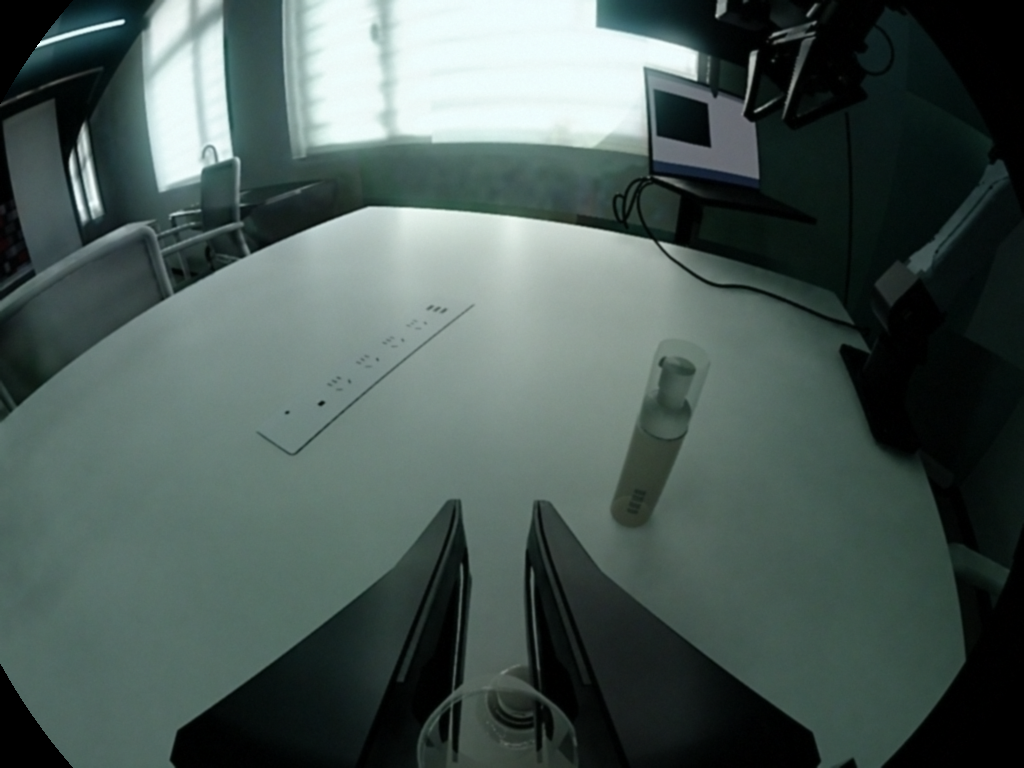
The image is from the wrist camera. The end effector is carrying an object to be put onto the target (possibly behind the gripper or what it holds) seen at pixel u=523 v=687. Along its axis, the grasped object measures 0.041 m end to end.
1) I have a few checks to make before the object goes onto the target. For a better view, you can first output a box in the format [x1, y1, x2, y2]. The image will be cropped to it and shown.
[410, 558, 620, 768]
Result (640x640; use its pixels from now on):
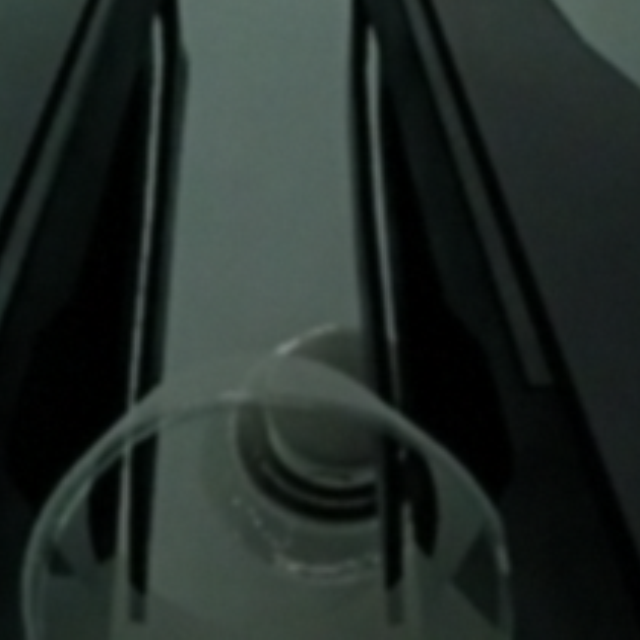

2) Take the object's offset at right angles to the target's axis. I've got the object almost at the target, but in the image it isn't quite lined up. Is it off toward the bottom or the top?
bottom

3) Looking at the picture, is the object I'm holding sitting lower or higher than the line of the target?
lower

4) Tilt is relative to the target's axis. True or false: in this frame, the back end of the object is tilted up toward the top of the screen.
False

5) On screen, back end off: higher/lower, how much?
Lower, 14°

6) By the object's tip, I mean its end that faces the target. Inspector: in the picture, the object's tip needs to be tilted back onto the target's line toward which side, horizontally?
Right

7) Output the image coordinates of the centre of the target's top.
(346, 395)

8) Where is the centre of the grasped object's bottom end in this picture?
(260, 492)

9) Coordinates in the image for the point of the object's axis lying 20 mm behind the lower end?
(264, 536)

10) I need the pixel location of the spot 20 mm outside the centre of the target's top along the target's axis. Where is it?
(356, 351)

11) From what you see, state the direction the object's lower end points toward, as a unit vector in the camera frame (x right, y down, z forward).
[-0.05, 0.63, 0.78]

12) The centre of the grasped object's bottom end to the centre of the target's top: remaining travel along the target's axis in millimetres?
Hard to tell when looking along the axis: about 4 to 16 mm. A side view would settle it.
